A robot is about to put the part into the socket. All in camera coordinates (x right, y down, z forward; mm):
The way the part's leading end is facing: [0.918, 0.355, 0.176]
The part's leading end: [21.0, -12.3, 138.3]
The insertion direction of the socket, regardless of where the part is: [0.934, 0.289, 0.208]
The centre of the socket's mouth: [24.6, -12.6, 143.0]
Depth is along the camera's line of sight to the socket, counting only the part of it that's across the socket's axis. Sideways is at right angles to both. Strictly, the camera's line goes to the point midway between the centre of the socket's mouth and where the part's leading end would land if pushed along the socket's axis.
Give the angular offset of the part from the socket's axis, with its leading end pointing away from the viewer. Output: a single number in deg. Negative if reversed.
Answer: -2
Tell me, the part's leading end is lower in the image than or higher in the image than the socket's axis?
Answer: Lower
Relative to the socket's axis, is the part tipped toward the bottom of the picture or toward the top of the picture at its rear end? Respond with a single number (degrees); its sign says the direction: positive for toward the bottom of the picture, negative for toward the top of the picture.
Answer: -4
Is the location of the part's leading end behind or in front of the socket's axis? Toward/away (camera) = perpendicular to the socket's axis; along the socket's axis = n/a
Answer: In front
